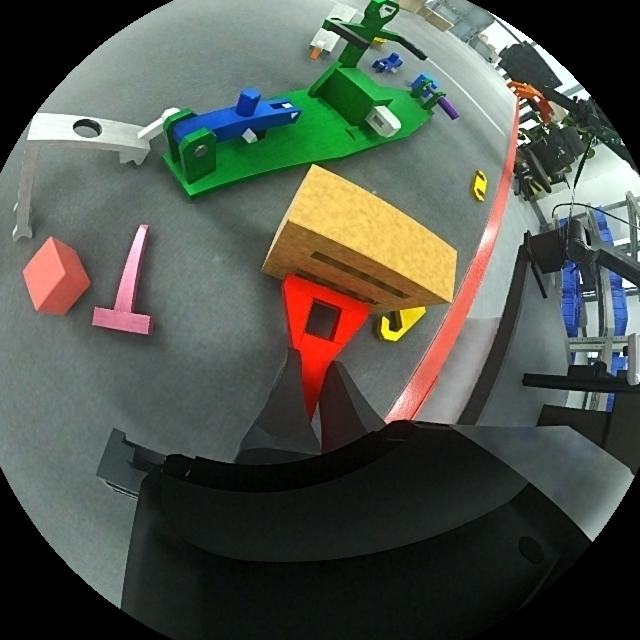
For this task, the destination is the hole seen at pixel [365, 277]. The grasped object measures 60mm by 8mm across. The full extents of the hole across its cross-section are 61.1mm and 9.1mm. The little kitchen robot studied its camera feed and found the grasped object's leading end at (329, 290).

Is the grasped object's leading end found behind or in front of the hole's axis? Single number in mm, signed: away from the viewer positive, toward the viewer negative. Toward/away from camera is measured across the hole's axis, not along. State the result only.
30
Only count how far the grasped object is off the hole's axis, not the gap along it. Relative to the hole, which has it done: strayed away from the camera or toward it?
away
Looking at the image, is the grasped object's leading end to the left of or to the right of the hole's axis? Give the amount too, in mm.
Left, 18 mm
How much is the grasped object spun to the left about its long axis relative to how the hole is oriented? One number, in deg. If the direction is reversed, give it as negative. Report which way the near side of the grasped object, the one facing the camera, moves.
1
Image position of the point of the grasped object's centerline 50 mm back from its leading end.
(307, 366)
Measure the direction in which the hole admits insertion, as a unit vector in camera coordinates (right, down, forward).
[0.28, -0.95, 0.16]
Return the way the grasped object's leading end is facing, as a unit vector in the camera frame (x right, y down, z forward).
[0.27, -0.95, 0.16]
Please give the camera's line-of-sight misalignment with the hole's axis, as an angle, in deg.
68°
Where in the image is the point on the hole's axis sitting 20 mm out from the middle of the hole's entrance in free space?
(356, 313)
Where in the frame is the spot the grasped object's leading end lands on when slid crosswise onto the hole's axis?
(363, 283)
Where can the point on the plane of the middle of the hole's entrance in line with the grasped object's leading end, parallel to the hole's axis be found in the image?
(331, 286)
